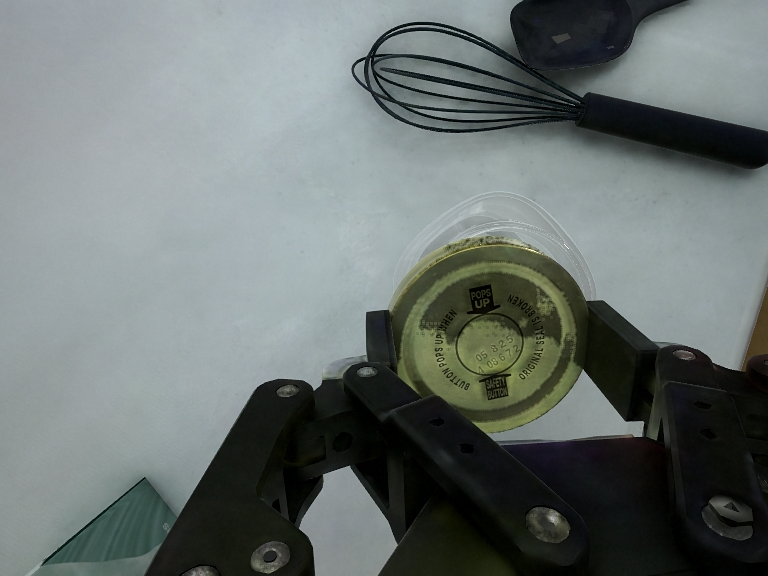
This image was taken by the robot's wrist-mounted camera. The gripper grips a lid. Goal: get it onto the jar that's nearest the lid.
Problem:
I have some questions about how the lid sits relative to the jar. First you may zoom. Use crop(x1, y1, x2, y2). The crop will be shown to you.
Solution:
crop(200, 110, 590, 500)
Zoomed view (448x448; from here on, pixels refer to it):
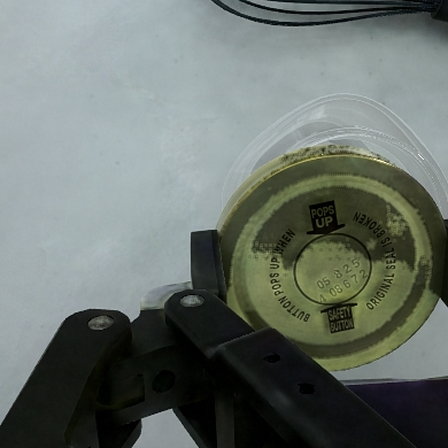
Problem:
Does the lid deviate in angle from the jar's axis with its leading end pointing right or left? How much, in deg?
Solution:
8 degrees left
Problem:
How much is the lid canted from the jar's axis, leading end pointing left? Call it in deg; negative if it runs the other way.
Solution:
8
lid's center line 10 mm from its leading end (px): [331, 269]
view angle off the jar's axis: 11 degrees
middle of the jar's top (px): [353, 224]
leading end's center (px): [323, 255]
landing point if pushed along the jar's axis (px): [318, 246]
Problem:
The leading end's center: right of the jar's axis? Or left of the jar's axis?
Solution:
left
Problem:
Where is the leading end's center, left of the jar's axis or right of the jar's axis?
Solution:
left
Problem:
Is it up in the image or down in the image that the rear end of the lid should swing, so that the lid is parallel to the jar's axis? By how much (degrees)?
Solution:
12 degrees up
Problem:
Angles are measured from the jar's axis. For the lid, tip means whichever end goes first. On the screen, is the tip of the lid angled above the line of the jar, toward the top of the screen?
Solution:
Yes
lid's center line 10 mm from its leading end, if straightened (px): [326, 261]
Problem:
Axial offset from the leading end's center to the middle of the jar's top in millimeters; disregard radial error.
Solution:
Unclear from nearly end-on: roughly 12 to 32 mm. A side view would help.
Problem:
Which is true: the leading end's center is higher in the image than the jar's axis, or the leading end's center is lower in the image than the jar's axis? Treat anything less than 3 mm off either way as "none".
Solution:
lower
